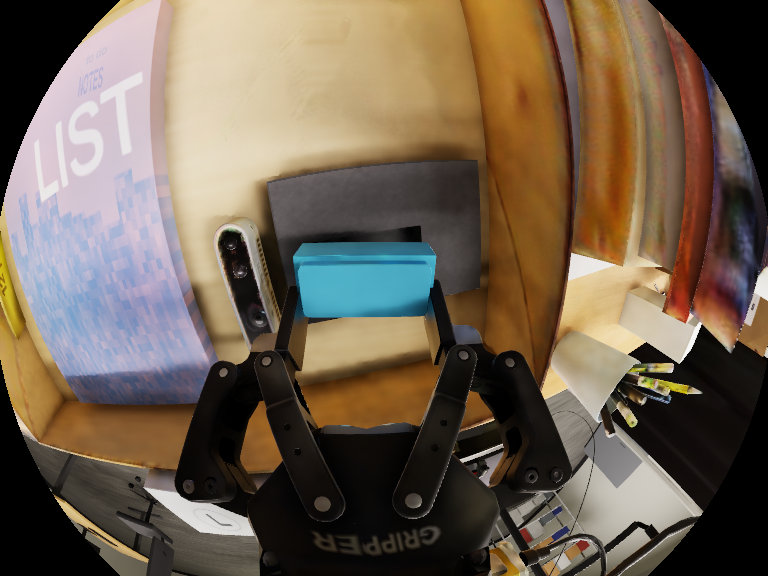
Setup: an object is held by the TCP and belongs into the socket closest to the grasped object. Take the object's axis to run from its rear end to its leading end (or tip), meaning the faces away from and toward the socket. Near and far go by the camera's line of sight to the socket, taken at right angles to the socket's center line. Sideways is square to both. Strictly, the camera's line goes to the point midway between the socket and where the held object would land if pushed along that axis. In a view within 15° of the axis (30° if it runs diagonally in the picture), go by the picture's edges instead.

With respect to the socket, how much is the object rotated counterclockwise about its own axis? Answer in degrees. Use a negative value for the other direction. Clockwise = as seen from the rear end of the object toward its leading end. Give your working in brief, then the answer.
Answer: Across its leading end, its midline runs from [305, 271] to [425, 271]
Matched to the socket, that would run from [306, 278] to [425, 264]
So it's rolled about 7° clockwise
So: -7

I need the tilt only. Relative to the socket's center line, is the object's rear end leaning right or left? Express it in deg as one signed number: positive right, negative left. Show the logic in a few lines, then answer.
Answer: Leading end at [365, 271]
20 mm back along its center line: [364, 288]
If it were straight, that would be at [372, 284]
The difference has a component of 9.1 px left
At about 2.21 px/mm, that's 9.1 / 2.21 = 4.1 mm
Its rear end leans asin(4.1 / 20) = 12° that way, so its leading end points right
So: -12

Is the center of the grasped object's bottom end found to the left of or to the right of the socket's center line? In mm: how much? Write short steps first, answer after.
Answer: Leading end at [365, 271], socket at [366, 265]
Gap along the axis ≈ 13.5 mm
Pushed straight in, it lands at [361, 264]
Its miss has a component of 4.0 px left
Scale that way ≈ 1.76 px/mm
Offset = 4.0 / 1.76 = 2.3 mm
So: 2.3 mm left

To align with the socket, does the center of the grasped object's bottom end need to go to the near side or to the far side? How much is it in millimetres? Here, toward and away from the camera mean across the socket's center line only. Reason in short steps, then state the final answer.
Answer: Leading end at [365, 271], socket at [366, 265]
Gap along the axis ≈ 13.5 mm
Pushed straight in, it lands at [361, 264]
Its miss has a component of 3.6 px to the near side
Scale that way ≈ 1.66 px/mm
Offset = 3.6 / 1.66 = 2.2 mm
So: 2.2 mm to the far side
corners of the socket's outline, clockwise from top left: [300, 244], [420, 225], [424, 283], [313, 305]
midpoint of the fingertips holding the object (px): [364, 287]
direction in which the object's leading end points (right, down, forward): [-0.05, -0.45, 0.89]
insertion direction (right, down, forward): [-0.23, -0.35, 0.91]
